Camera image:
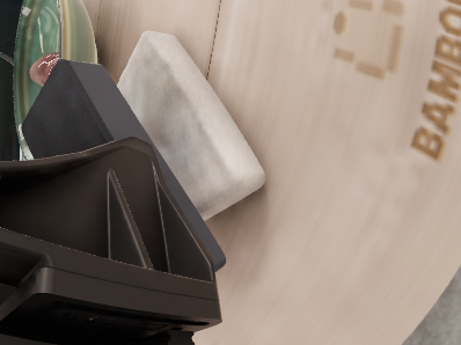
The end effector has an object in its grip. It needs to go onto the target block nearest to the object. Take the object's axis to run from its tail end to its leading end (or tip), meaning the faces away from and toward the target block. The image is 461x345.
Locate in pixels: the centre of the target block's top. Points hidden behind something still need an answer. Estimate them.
(154, 132)

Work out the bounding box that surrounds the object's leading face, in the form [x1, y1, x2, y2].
[59, 67, 226, 293]

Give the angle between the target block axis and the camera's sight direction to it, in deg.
55°

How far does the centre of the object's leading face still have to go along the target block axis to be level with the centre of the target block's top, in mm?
18.8 mm

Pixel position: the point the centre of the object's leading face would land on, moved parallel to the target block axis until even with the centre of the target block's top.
(155, 176)

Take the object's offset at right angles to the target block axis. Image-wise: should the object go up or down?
Up

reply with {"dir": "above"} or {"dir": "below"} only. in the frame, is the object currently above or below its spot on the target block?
{"dir": "below"}

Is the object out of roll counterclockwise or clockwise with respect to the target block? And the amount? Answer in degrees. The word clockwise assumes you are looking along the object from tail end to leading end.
0°

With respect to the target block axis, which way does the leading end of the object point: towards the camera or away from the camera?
away

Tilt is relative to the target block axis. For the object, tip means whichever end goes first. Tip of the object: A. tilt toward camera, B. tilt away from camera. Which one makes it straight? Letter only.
A

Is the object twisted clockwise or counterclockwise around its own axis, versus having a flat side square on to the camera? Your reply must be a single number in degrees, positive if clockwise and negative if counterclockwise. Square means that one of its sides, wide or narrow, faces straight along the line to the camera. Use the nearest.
-27
